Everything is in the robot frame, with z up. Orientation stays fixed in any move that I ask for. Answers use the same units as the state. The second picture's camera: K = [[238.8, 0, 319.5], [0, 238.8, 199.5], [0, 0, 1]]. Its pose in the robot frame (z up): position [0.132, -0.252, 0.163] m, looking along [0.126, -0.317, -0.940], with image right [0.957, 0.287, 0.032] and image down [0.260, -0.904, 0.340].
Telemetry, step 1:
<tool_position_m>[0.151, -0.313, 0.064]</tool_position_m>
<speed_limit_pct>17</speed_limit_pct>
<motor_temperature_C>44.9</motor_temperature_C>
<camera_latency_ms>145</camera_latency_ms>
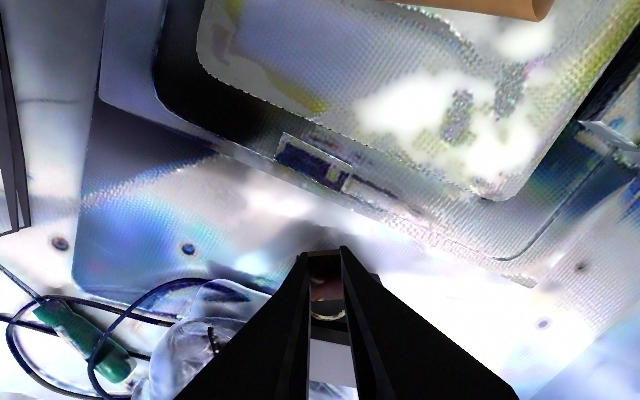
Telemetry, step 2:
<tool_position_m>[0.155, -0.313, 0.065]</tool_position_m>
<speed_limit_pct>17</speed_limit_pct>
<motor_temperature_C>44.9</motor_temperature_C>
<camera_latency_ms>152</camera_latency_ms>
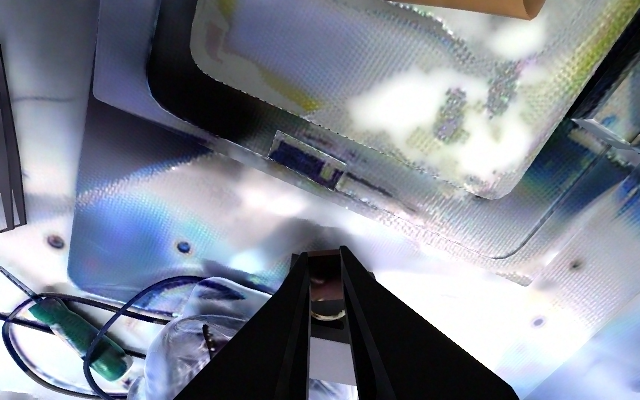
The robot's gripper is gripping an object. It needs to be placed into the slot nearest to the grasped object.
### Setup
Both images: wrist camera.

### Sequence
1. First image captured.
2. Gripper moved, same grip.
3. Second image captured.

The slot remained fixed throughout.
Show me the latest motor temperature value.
44.9 C
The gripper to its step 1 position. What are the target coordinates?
[0.151, -0.313, 0.064]
